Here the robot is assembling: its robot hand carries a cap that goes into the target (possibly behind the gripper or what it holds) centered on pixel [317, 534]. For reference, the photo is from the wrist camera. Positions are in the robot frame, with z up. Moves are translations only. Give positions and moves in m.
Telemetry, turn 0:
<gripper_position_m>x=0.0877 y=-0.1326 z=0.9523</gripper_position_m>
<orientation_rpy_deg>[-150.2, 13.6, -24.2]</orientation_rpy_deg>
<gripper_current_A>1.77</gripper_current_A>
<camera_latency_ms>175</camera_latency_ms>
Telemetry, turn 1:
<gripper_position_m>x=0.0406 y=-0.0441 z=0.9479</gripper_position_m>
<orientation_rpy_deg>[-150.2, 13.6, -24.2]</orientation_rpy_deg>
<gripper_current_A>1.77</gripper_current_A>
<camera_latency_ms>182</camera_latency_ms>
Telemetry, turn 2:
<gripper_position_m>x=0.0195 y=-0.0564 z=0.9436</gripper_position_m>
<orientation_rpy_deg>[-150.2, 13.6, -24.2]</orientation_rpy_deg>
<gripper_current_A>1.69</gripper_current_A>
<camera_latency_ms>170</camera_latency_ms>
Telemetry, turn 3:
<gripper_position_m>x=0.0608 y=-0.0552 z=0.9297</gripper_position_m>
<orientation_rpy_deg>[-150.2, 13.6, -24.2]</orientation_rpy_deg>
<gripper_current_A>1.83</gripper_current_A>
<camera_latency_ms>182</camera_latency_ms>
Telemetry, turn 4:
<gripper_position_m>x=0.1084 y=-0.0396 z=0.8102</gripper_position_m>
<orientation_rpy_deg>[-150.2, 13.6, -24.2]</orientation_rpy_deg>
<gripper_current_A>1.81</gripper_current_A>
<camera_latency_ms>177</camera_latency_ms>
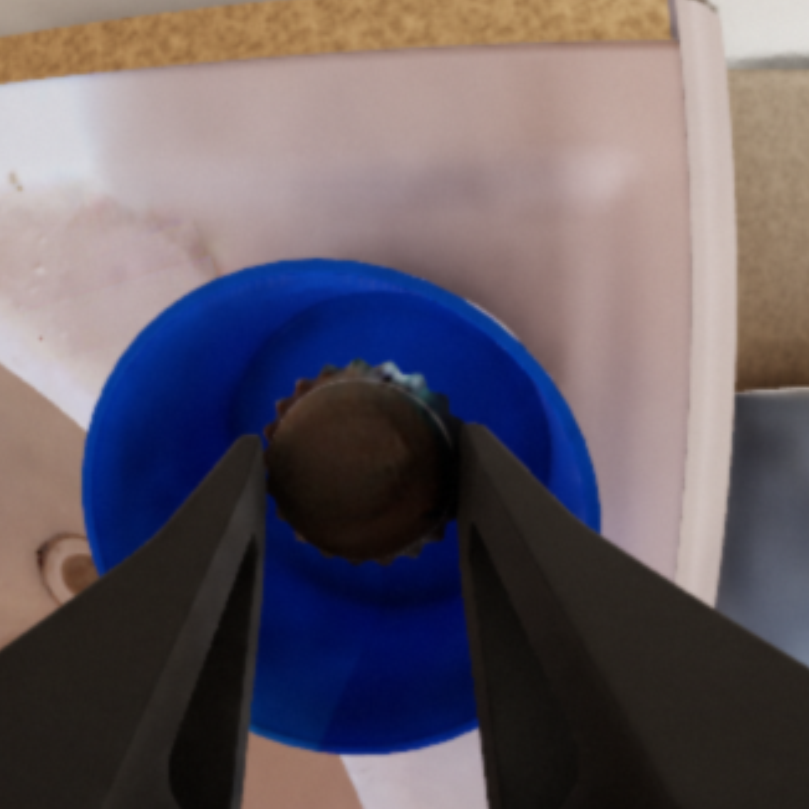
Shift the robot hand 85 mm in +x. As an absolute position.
x=0.1934 y=-0.0396 z=0.8102

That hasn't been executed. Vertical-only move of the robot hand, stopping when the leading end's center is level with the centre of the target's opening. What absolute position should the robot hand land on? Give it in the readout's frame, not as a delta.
x=0.1084 y=-0.0396 z=0.8016

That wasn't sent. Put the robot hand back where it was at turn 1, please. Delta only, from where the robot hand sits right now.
x=-0.0678 y=-0.0045 z=0.1377

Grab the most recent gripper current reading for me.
1.81 A
